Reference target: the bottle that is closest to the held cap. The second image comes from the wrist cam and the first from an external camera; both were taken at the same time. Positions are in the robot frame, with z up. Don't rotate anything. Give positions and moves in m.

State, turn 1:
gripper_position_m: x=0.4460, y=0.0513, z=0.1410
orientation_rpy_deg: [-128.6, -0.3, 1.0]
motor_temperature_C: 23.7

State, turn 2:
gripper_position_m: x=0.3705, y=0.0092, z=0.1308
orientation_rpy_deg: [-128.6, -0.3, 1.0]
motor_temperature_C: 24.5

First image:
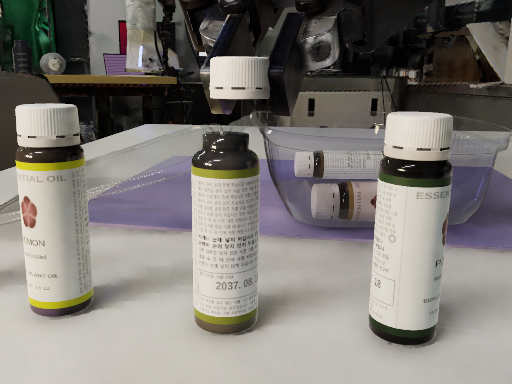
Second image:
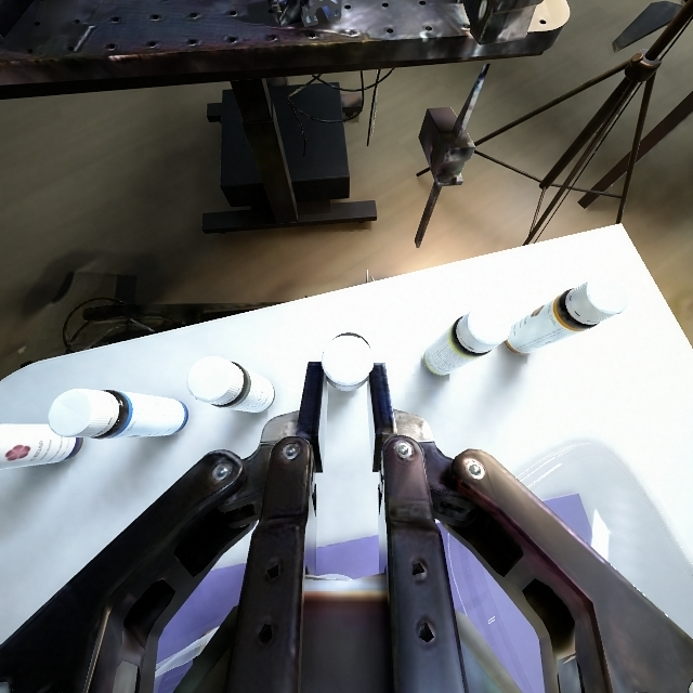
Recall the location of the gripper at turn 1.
x=0.4460, y=0.0513, z=0.1410
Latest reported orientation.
[-128.6, -0.3, 1.0]
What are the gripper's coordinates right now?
x=0.3705, y=0.0092, z=0.1308
